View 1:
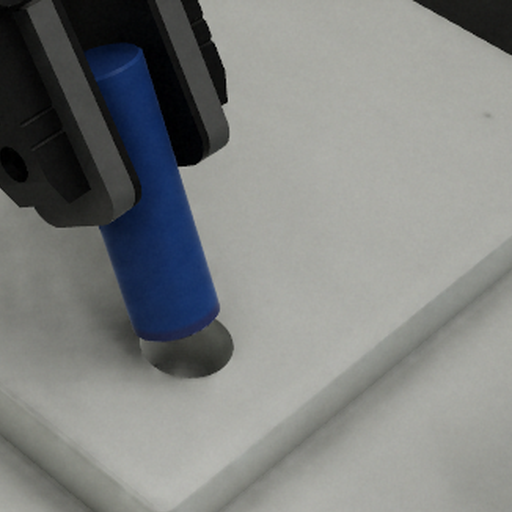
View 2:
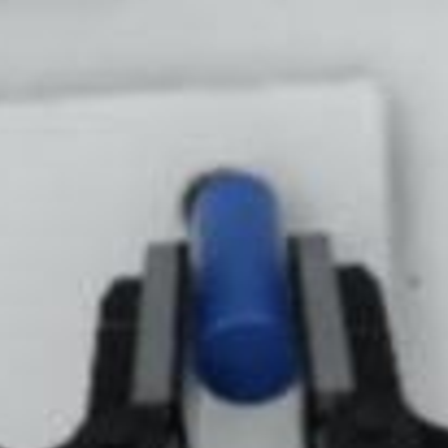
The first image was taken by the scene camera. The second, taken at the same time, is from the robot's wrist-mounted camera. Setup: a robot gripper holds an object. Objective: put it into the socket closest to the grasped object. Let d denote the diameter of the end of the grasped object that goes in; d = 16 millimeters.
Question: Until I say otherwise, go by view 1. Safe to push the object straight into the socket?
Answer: Not yet. Tilt the object's back end 22 deg right and 16 deg to the near side, pivoting on its leading end. Shift the object 2.2 mm right and 2.1 mm to the far side. Then guide it straight in.
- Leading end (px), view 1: (177, 319)
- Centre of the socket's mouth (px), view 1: (186, 342)
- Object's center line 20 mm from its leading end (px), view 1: (146, 220)
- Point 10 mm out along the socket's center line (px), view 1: (191, 304)
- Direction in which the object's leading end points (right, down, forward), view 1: [0.28, 0.86, 0.43]
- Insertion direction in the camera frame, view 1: [-0.06, 0.71, 0.70]
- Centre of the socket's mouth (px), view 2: (222, 210)
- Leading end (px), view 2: (237, 211)
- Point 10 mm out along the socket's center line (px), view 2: (220, 209)
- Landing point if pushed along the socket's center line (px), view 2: (238, 211)
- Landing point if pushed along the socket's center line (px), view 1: (173, 349)
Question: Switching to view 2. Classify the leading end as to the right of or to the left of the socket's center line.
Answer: Right
